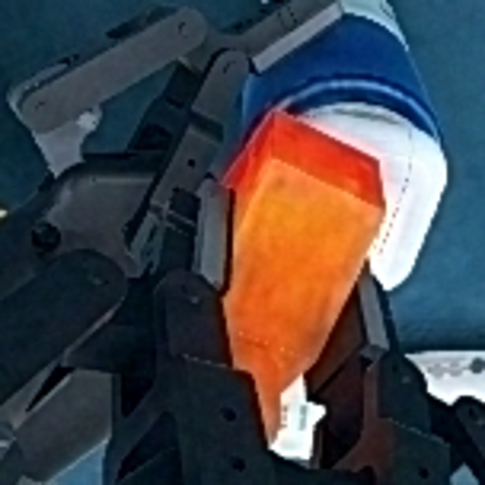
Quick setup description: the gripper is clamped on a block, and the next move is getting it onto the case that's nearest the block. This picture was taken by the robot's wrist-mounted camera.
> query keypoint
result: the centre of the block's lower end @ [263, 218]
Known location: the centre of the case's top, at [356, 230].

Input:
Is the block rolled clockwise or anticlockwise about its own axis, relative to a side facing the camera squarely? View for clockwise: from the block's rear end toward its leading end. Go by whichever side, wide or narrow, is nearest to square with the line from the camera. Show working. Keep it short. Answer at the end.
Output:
Across its leading end, its midline runs from [212, 194] to [313, 240]
Square to the camera, that would run from [205, 215] to [321, 221]
So it's rolled about 28° clockwise
Final answer: Clockwise
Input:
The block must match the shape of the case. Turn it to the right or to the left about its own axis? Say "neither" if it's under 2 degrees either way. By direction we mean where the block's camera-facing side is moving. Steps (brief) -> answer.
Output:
Across its leading end, its midline runs from [212, 194] to [313, 240]
Matched to the case, that would run from [206, 207] to [319, 229]
So it's rolled about 17° to the right
Final answer: Left
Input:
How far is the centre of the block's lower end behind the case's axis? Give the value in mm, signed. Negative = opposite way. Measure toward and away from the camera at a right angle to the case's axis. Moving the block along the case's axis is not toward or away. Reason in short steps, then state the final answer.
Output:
Leading end at [263, 218], case at [356, 230]
Gap along the axis ≈ 4.2 mm
Pushed straight on, it lands at [263, 209]
Its miss has a component of 32.5 px toward the viewer
Scale that way ≈ 3.07 px/mm
Offset = 32.5 / 3.07 = 10.6 mm
Final answer: -10.6
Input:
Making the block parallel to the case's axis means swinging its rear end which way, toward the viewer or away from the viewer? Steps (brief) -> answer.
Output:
If it were straight, the block would be seen about 35° from end-on
It's seen about 40° from end-on
Its rear end leans 40 - 35 = 5° away from the viewer, so its leading end points toward the viewer
Final answer: Toward
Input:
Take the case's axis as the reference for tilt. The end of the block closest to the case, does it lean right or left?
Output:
It leans right.
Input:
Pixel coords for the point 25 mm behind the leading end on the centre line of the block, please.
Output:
[260, 288]
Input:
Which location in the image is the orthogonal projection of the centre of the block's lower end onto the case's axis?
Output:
[358, 239]
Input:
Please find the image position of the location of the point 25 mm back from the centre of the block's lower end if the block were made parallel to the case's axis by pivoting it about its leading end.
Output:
[266, 281]
